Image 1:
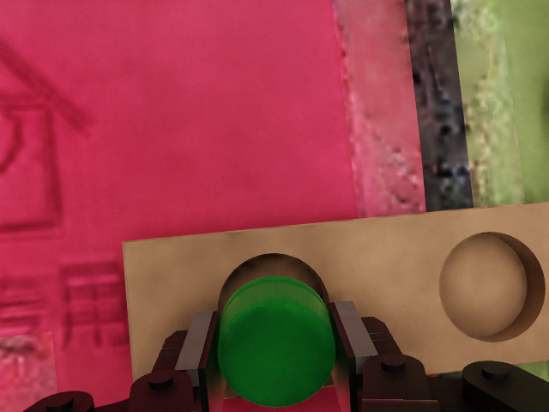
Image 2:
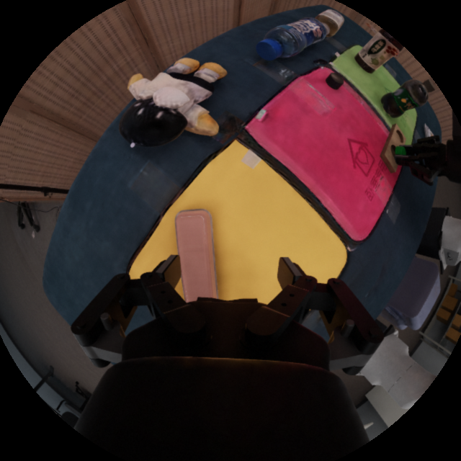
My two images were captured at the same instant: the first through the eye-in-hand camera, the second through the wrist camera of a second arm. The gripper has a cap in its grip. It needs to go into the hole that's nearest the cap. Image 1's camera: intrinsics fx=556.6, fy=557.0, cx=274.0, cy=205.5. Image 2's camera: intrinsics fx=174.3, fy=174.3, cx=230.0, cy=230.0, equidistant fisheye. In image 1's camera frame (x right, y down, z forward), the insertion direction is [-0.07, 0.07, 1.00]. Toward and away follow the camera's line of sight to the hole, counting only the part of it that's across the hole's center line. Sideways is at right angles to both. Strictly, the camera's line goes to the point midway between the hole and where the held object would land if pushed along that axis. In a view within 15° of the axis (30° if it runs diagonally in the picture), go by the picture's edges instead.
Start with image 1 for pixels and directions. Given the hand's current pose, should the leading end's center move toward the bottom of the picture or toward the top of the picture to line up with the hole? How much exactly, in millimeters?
Up, 4 mm
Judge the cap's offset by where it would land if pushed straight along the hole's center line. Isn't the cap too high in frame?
No
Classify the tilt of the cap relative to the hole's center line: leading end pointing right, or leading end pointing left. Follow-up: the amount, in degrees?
Right, 2°
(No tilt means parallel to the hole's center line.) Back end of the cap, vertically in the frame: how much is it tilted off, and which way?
18°, down
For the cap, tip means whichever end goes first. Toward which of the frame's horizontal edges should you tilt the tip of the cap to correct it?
Toward the bottom edge
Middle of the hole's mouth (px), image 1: [274, 309]
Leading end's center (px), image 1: [275, 325]
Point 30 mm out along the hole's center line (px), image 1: [282, 324]
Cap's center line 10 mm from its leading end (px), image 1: [276, 343]
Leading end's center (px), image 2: [397, 152]
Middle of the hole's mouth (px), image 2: [394, 151]
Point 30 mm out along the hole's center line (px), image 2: [405, 149]
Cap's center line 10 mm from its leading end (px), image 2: [401, 153]
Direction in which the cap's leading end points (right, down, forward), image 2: [-0.23, -0.35, 0.91]
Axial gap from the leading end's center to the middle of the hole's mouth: 5 mm
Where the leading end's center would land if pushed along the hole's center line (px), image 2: [395, 153]
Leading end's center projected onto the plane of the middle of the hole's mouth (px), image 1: [273, 323]
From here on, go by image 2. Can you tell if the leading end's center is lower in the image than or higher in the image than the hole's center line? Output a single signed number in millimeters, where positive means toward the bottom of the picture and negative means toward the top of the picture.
+4
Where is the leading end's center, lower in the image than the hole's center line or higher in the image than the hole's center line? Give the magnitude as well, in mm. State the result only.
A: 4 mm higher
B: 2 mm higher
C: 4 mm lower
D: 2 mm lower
C
